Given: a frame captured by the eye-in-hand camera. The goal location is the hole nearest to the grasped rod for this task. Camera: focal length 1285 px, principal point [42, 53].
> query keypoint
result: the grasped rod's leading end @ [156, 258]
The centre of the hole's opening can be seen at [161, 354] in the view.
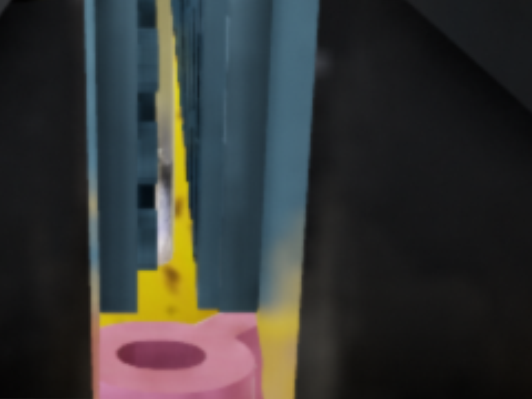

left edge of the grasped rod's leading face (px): [140, 257]
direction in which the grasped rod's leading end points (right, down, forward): [0.02, 0.91, 0.42]
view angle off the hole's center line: 68°
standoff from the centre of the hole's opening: 0.90 cm
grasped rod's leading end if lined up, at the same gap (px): [163, 270]
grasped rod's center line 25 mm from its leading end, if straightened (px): [162, 20]

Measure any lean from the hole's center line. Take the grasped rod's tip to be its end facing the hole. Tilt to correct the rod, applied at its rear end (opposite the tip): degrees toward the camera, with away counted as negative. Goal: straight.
-16°

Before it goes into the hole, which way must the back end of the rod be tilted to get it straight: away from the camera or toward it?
The back end must be tilted 16° away from the camera.

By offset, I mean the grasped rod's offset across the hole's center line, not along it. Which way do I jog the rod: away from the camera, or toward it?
toward

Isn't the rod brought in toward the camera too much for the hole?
No
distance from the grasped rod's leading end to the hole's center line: 0.39 cm
